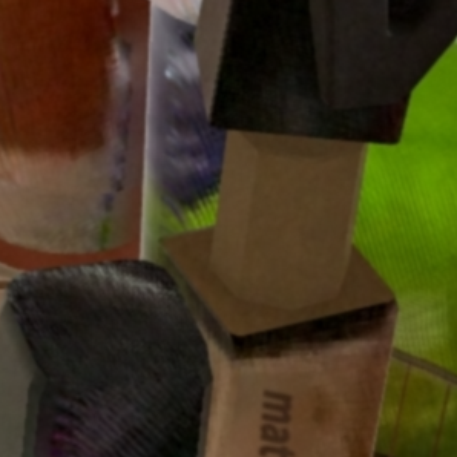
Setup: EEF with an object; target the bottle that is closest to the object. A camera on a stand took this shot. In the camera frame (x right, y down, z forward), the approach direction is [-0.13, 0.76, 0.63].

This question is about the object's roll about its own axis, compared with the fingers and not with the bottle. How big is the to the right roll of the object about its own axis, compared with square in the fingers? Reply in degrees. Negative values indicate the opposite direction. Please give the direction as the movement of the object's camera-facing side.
-23

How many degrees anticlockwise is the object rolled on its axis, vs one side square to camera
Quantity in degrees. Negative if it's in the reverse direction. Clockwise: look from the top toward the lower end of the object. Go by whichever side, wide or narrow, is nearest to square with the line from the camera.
13

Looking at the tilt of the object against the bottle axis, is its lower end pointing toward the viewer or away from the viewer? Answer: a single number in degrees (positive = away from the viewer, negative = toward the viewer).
-3

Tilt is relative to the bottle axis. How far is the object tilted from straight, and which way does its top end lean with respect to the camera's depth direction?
3 degrees, top end away from the camera

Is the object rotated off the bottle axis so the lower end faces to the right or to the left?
Left

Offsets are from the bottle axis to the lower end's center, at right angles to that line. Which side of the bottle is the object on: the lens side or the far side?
the far side

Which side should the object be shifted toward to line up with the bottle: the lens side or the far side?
the lens side
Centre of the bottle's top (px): x=301, y=120
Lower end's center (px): x=295, y=89
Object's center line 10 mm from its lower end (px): x=307, y=36
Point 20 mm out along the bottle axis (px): x=316, y=16
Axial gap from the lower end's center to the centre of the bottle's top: 5.3 mm
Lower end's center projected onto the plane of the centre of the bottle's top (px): x=291, y=116
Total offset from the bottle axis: 1.8 mm
